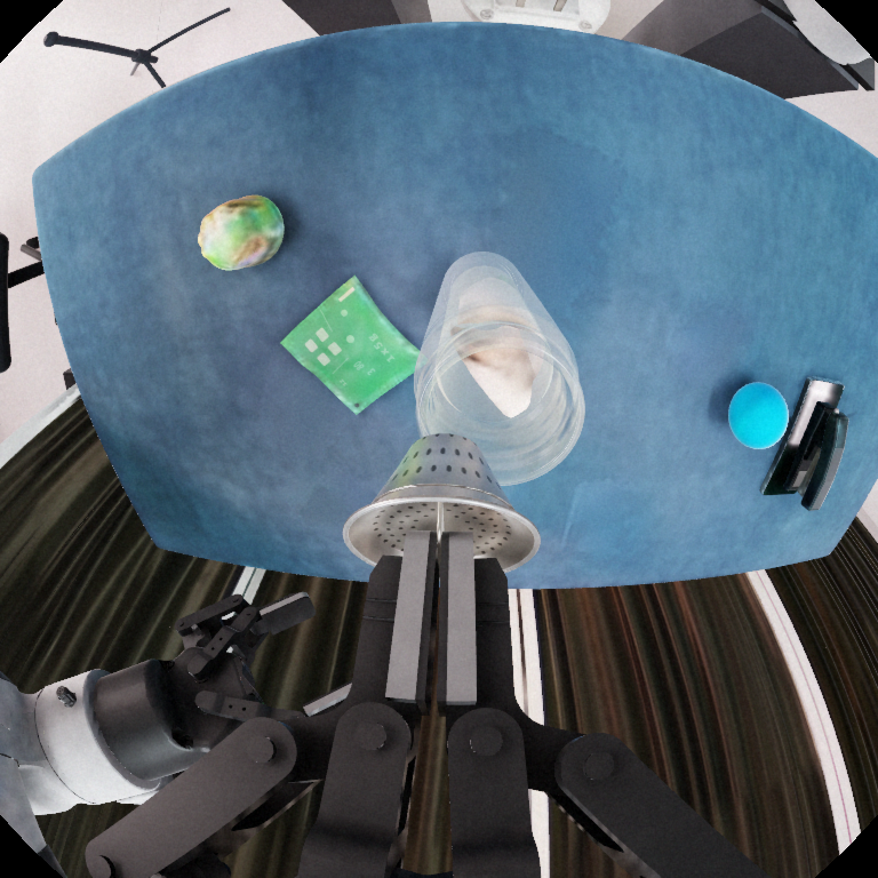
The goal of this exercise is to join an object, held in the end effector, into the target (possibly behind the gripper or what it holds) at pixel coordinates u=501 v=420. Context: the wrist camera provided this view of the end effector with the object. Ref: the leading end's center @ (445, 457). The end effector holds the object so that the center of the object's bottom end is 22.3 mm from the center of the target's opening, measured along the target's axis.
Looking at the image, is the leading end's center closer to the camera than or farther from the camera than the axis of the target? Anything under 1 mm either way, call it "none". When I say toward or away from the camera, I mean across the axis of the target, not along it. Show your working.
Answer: Leading end at (445, 457), target at (501, 420)
Gap along the axis ≈ 22.3 mm
Pushed straight in, it lands at (449, 416)
Its miss has a component of 5.4 px closer to the camera
Scale that way ≈ 2.71 px/mm
Offset = 5.4 / 2.71 = 2.0 mm
Answer: closer

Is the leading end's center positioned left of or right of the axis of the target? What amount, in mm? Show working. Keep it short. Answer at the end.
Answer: Leading end at (445, 457), target at (501, 420)
Gap along the axis ≈ 22.3 mm
Pushed straight in, it lands at (449, 416)
Its miss has a component of 52.1 px left
Scale that way ≈ 3.13 px/mm
Offset = 52.1 / 3.13 = 16.6 mm
Answer: 16.6 mm left

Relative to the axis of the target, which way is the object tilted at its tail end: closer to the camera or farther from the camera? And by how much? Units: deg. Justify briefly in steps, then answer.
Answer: If it were straight, the object would be seen about 36° from end-on
It's seen about 53° from end-on
Its tail end leans 53 - 36 = 17° farther from the camera, so its leading end points closer to the camera
Answer: 17° farther

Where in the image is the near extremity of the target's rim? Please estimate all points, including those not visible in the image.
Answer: (502, 348)

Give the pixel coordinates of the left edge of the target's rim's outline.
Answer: (425, 422)

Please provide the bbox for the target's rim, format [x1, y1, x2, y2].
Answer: [425, 349, 575, 480]

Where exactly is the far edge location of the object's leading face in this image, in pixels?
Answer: (447, 478)

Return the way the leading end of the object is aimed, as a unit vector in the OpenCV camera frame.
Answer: [0.05, -0.77, 0.64]

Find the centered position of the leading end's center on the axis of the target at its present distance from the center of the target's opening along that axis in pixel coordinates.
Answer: (506, 462)
